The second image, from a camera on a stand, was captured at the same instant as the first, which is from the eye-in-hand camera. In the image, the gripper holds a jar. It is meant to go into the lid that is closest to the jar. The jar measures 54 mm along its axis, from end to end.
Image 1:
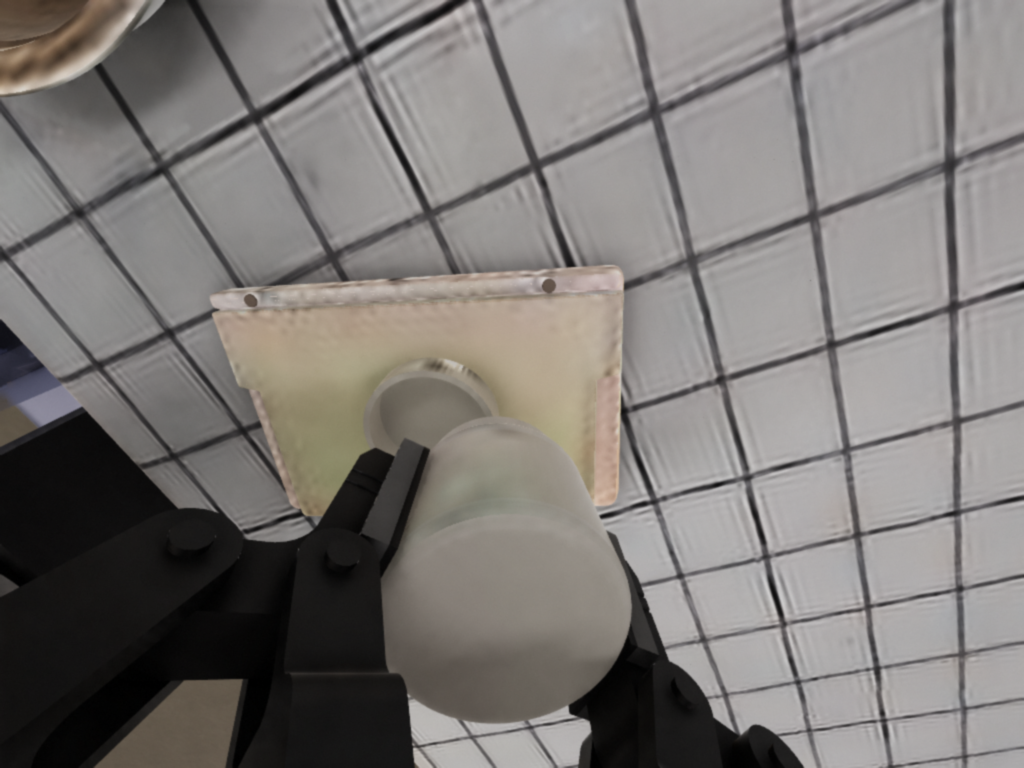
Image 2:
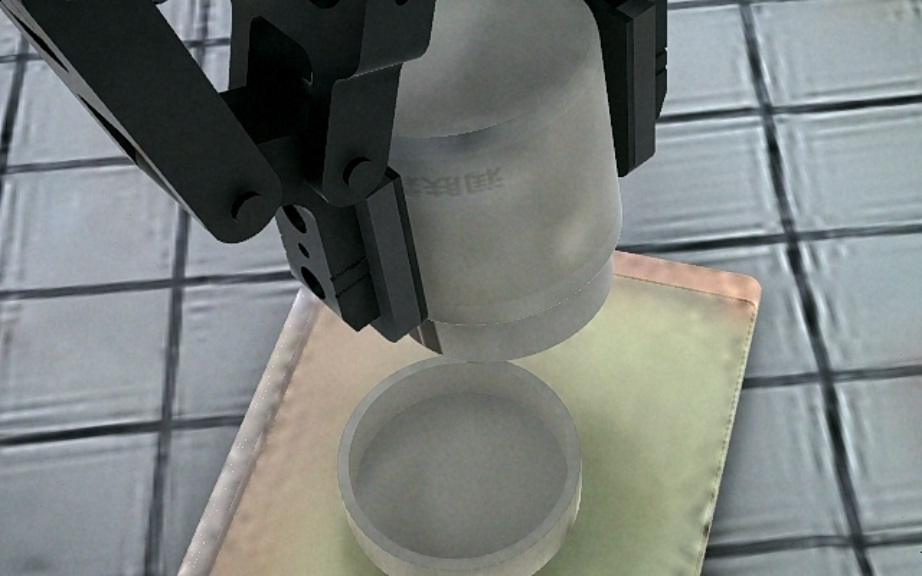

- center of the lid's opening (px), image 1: (429, 432)
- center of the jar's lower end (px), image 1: (495, 483)
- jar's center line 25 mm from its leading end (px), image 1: (498, 533)
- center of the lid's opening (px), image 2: (458, 456)
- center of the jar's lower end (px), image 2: (501, 277)
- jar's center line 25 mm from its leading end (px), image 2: (479, 177)
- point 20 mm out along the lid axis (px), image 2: (450, 403)
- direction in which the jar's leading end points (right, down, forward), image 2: [0.17, 0.70, 0.70]
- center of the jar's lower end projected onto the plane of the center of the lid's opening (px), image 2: (507, 351)
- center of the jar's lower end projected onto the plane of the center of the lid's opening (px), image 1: (502, 437)

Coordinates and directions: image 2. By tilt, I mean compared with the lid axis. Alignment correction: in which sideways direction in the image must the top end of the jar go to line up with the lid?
Right

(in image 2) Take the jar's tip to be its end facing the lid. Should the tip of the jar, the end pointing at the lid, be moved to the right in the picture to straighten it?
No

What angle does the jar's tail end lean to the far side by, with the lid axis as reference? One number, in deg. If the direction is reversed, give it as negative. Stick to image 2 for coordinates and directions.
10.3

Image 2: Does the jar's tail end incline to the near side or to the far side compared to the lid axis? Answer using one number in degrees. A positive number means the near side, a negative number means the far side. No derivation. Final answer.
-10.3

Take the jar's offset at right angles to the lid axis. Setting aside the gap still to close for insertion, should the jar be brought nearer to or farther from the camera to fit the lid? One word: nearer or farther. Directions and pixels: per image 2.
nearer

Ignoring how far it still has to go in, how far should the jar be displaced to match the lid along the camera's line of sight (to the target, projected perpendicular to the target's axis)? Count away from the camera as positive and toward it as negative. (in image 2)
-22.6 mm

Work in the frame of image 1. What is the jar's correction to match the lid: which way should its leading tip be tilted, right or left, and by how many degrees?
Right, 4.2 degrees

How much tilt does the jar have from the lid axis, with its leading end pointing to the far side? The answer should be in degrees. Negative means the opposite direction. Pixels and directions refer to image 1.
10.8

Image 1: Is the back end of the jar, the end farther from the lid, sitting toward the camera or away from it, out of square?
Toward the camera
